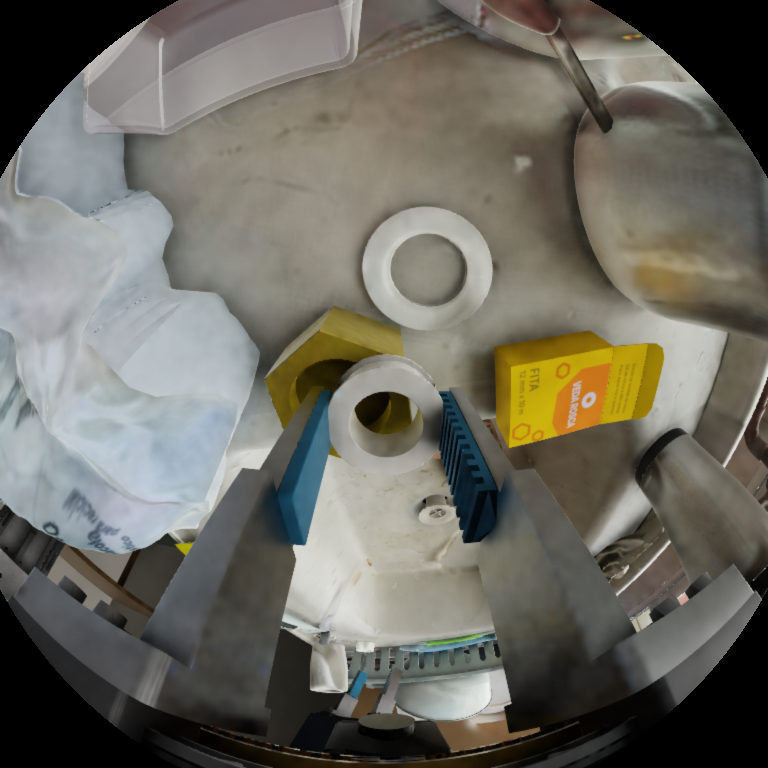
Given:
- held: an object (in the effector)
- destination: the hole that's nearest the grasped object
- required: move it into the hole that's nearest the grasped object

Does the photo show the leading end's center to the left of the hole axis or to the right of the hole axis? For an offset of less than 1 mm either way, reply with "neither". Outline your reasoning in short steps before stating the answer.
Leading end at (386, 405), hole at (339, 405)
Gap along the axis ≈ 4.0 mm
Pushed straight in, it lands at (386, 399)
Its miss has a component of 45.9 px to the right
Scale that way ≈ 2.78 px/mm
Offset = 45.9 / 2.78 = 16.5 mm
Answer: right
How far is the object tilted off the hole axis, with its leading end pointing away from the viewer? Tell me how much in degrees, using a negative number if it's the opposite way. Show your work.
Leading end at (386, 405)
10 mm back along its center line: (386, 418)
If it were straight, that would be at (386, 423)
The difference has a component of 4.7 px toward the viewer
At about 2.54 px/mm, that's 4.7 / 2.54 = 1.9 mm
Its rear end leans asin(1.9 / 10) = 11° that way, so its leading end points away from the viewer
Answer: 11
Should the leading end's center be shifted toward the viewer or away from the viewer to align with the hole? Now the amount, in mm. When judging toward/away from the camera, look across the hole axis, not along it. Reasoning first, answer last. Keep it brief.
Leading end at (386, 405), hole at (339, 405)
Gap along the axis ≈ 4.0 mm
Pushed straight in, it lands at (386, 399)
Its miss has a component of 11.6 px toward the viewer
Scale that way ≈ 2.32 px/mm
Offset = 11.6 / 2.32 = 5.0 mm
Answer: 5.0 mm away
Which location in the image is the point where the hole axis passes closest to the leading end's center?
(337, 412)
